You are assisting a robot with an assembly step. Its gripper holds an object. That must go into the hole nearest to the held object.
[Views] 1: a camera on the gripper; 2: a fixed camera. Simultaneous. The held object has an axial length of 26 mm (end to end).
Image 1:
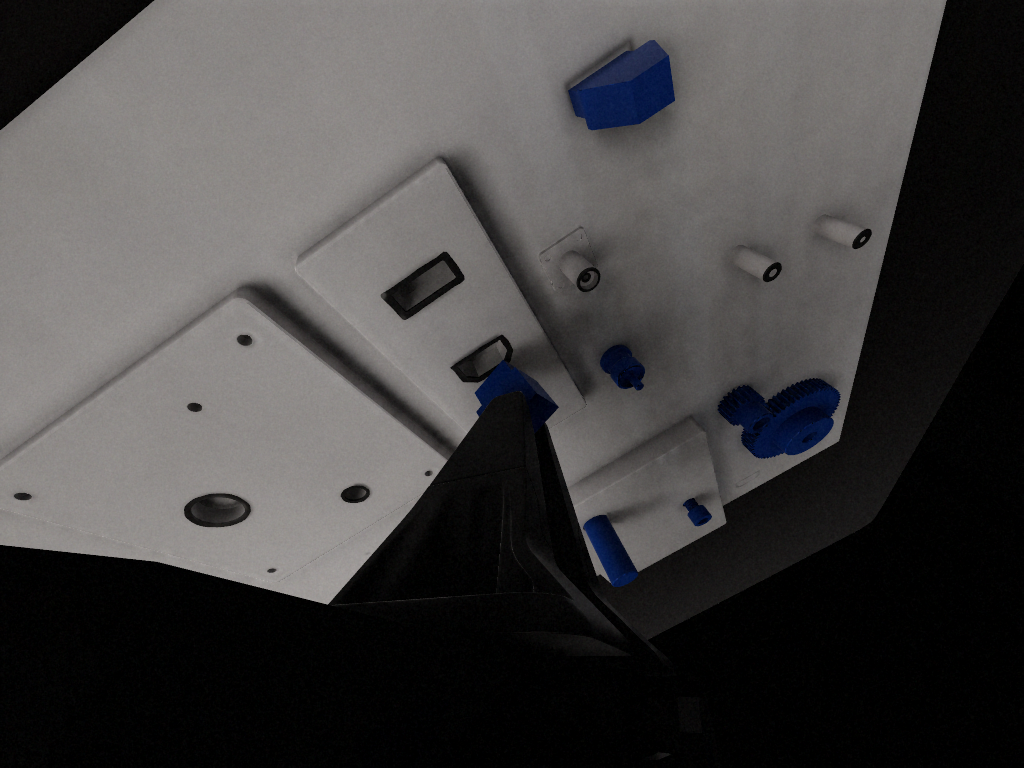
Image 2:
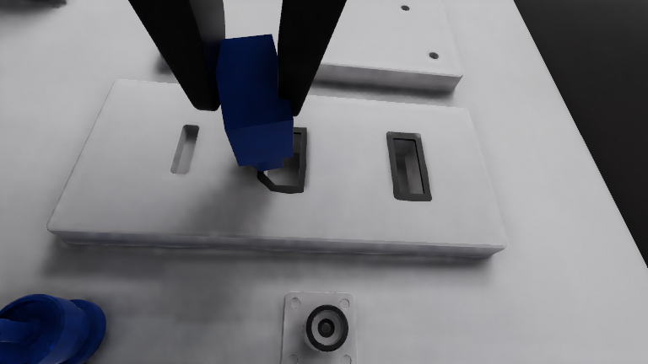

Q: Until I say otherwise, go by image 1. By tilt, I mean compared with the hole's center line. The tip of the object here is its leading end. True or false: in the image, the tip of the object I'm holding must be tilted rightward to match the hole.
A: True

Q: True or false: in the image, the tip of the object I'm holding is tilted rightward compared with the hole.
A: False

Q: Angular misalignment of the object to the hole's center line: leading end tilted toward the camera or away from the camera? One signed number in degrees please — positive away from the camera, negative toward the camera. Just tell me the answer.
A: 1

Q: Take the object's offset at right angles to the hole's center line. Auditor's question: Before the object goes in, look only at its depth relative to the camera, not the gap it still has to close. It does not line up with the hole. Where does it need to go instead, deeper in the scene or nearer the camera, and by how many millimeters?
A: Nearer the camera, 5.5 mm

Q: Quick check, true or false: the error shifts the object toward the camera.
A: False
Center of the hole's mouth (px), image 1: (485, 362)
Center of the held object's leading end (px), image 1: (496, 380)
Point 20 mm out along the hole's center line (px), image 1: (500, 396)
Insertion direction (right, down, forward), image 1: [-0.30, -0.62, 0.73]
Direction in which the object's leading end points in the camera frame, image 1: [-0.41, -0.55, 0.73]
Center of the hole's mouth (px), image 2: (282, 157)
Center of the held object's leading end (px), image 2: (262, 142)
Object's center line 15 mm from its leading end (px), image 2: (256, 110)
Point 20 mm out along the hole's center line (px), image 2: (282, 109)
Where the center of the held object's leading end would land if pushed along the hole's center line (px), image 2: (263, 155)
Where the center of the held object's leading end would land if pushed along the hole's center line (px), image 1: (491, 371)

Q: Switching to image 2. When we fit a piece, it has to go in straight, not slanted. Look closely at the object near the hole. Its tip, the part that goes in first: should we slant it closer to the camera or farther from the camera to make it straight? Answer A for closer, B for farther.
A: A
